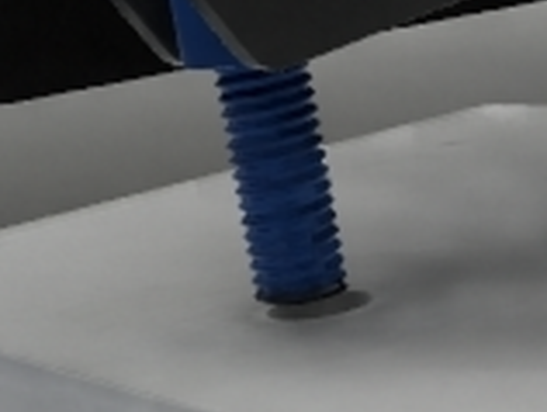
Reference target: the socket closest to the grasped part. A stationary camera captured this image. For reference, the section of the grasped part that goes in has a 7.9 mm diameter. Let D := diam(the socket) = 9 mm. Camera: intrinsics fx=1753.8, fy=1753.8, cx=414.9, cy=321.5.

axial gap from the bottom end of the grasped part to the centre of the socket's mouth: 0.17 cm
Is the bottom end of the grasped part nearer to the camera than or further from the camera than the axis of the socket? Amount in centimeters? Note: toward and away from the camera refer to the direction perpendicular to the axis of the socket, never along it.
0.26 cm nearer
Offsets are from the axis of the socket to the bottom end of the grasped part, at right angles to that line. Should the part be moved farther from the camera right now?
Yes
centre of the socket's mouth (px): (319, 304)
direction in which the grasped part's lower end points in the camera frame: [0.16, 0.96, 0.25]
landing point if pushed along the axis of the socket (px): (305, 313)
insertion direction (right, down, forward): [0.15, 0.96, 0.25]
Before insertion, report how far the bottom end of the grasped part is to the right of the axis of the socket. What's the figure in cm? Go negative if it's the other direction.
-0.13
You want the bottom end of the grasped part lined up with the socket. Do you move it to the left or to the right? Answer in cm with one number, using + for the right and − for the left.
0.13
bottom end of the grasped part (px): (302, 294)
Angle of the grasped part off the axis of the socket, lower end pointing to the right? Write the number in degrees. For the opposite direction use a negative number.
1
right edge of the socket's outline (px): (372, 295)
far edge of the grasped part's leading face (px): (300, 283)
